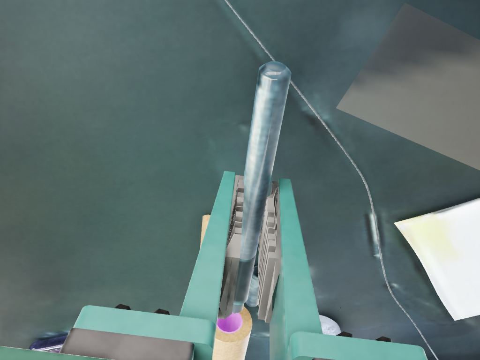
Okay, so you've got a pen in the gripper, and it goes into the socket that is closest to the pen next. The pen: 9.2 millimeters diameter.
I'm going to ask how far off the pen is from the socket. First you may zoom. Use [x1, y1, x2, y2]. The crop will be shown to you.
[190, 260, 290, 360]
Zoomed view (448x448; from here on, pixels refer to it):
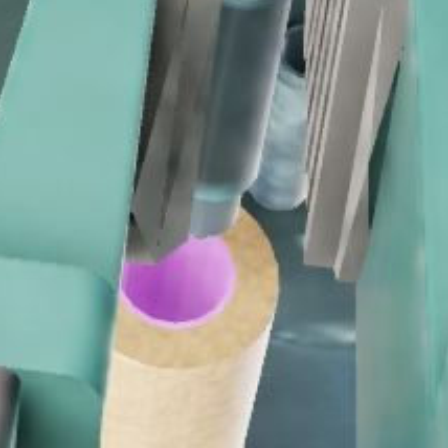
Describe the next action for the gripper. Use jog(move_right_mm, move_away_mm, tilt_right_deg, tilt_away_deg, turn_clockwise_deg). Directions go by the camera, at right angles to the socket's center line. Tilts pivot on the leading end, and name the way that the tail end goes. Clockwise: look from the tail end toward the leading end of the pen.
jog(-2.0, -0.6, 0, 2, 0)
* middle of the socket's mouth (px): [173, 271]
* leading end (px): [200, 236]
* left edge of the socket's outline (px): [118, 261]
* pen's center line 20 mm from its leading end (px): [218, 124]
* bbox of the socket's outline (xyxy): [117, 221, 229, 323]
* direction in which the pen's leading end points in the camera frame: [-0.10, 0.72, 0.68]
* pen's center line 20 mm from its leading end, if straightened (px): [221, 119]
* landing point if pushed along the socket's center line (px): [194, 269]
